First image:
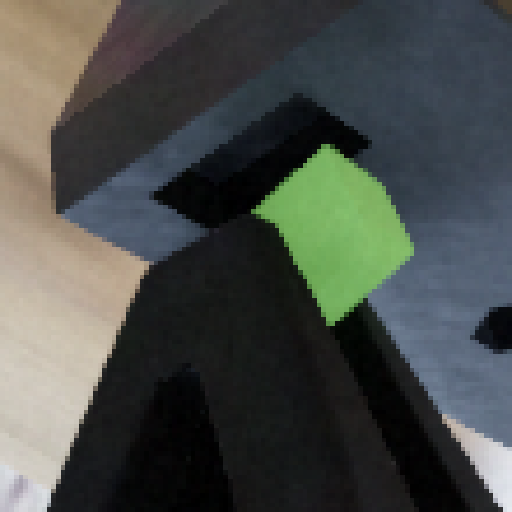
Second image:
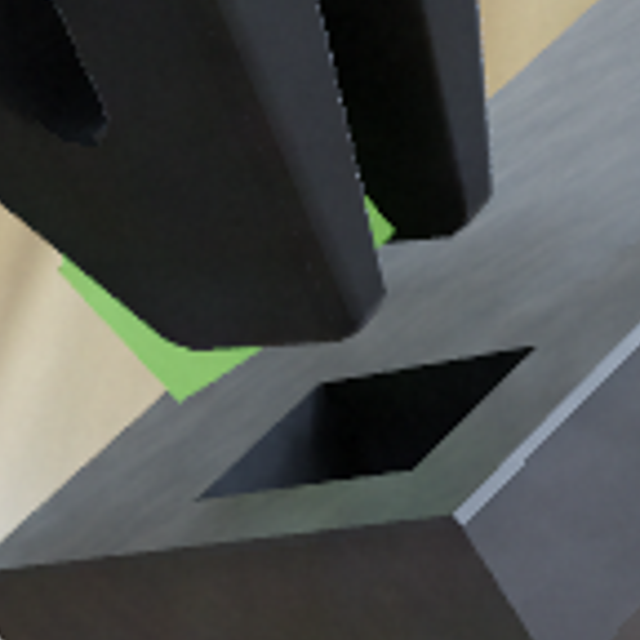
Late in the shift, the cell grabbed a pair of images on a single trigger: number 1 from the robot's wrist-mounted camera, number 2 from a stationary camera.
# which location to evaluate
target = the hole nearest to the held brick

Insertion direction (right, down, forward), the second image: [0.50, 0.83, 0.25]
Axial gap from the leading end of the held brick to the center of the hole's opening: 6.8 mm
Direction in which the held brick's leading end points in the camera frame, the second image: [0.67, 0.74, 0.10]

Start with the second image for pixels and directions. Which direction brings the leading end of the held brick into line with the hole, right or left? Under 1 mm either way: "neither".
neither
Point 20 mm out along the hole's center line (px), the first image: [290, 347]

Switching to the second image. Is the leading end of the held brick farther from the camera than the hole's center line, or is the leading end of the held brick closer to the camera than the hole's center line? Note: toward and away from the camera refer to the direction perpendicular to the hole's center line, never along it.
Farther
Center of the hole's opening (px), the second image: [362, 424]

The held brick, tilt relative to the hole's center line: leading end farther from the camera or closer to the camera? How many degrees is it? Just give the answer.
Closer, 9 deg

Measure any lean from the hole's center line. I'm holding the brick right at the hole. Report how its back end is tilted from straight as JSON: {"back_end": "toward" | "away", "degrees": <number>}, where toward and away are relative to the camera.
{"back_end": "away", "degrees": 9}
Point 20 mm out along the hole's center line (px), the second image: [163, 110]
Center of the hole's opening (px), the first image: [260, 169]
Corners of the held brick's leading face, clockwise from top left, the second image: [266, 312], [404, 220], [313, 315], [178, 402]
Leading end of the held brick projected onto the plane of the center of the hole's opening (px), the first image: [281, 164]

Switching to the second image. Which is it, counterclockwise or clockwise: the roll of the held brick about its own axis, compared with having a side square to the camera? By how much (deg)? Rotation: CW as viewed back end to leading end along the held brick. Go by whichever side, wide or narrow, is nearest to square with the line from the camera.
Counterclockwise, 32 deg
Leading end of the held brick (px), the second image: [289, 313]

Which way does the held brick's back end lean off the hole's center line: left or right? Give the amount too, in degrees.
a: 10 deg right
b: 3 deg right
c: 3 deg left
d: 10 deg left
d

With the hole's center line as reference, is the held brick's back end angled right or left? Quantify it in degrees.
Left, 10 deg
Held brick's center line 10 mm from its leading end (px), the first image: [322, 294]
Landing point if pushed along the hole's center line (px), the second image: [354, 416]
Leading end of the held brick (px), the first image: [291, 221]
